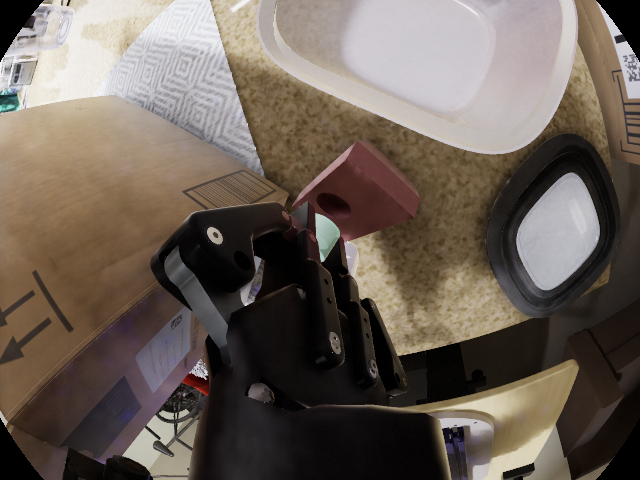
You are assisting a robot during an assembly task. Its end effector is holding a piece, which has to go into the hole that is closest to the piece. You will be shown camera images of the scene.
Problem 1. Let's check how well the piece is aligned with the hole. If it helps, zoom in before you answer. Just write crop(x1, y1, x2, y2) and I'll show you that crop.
crop(290, 170, 390, 270)
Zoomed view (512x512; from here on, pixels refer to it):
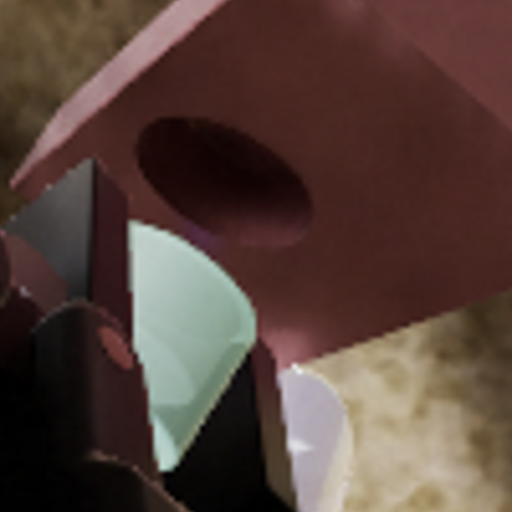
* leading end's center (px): [174, 286]
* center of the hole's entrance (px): [223, 184]
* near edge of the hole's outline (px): [249, 136]
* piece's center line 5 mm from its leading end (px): [154, 316]
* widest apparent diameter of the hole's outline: 196 px
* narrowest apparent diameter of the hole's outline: 103 px
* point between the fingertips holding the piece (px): [126, 305]
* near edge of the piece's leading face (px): [197, 246]
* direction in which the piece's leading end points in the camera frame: [0.52, -0.76, 0.39]
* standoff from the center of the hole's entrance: 17.7 mm
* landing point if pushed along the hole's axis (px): [232, 182]
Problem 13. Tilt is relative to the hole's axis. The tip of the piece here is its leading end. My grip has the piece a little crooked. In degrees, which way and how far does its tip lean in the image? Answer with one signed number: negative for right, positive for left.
-5°
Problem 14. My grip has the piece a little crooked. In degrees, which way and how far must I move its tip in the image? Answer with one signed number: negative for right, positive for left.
5°
